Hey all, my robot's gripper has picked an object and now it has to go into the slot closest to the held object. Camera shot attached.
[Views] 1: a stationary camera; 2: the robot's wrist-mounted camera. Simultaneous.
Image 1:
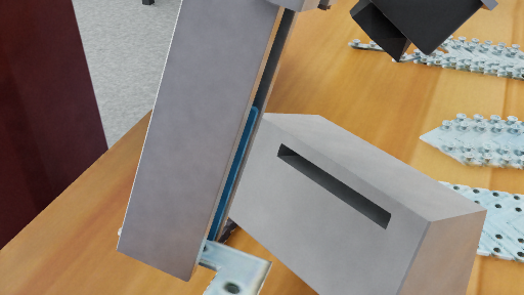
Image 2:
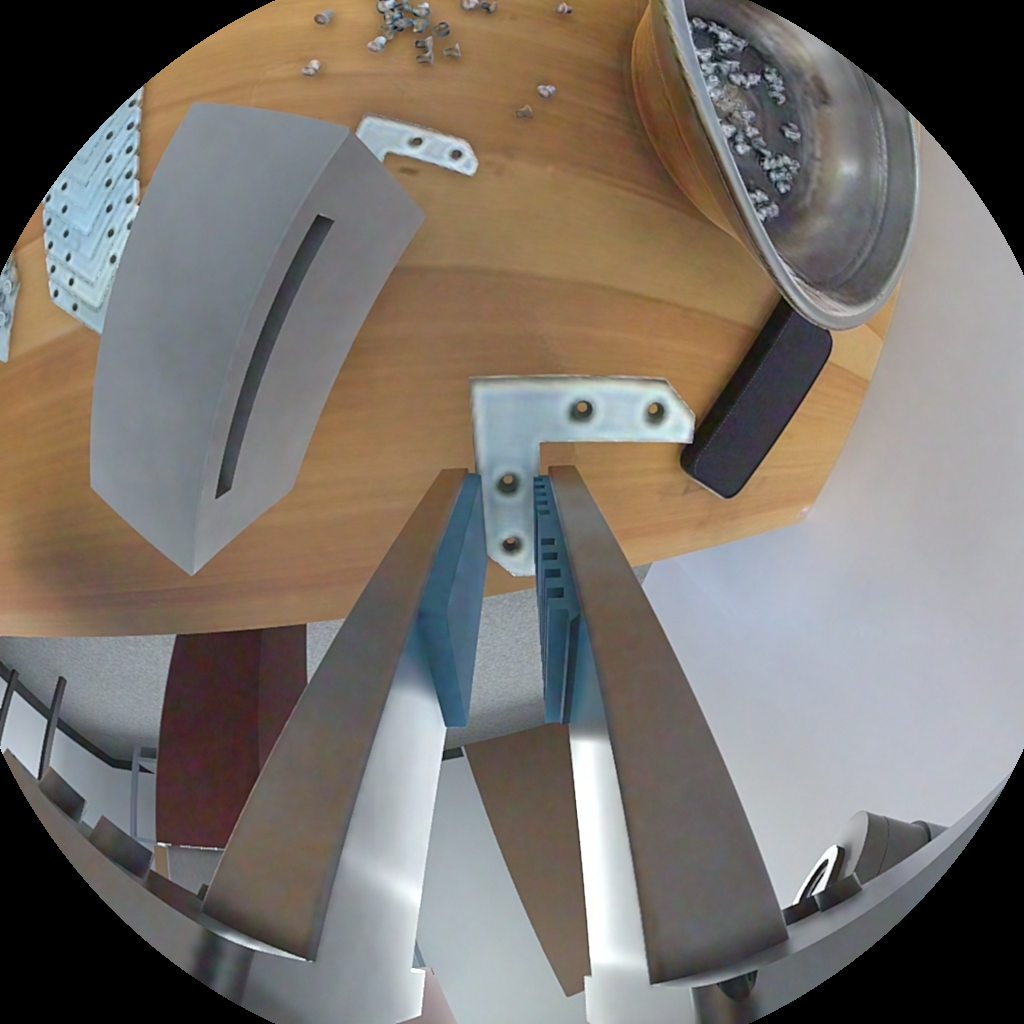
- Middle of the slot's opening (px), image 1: (329, 182)
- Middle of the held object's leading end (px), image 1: (272, 264)
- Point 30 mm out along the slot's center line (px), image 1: (267, 188)
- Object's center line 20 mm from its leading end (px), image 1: (215, 270)
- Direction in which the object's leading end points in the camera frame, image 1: [0.83, 0.04, 0.56]
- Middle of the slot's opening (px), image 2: (256, 368)
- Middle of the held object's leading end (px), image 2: (469, 377)
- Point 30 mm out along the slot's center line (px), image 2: (405, 456)
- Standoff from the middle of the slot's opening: 31.2 mm
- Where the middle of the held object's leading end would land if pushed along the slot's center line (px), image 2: (337, 304)
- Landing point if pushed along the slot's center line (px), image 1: (336, 249)
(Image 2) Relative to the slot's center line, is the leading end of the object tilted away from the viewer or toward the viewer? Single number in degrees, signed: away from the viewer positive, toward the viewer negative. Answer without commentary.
-4
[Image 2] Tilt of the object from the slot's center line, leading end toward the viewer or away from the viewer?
Toward
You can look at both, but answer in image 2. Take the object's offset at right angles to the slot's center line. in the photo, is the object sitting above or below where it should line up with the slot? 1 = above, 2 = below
1
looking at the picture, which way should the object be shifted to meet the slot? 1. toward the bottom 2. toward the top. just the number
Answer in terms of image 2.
1
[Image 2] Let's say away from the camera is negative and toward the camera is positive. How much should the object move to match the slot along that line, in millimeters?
+15.6 mm
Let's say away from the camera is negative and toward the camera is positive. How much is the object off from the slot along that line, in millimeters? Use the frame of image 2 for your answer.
-15.6 mm
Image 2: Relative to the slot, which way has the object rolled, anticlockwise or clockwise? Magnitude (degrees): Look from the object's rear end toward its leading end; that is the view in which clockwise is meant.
1° anticlockwise
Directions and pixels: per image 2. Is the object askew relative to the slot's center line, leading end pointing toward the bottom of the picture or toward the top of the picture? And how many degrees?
10° up
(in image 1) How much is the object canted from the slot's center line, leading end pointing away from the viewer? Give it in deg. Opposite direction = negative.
-9
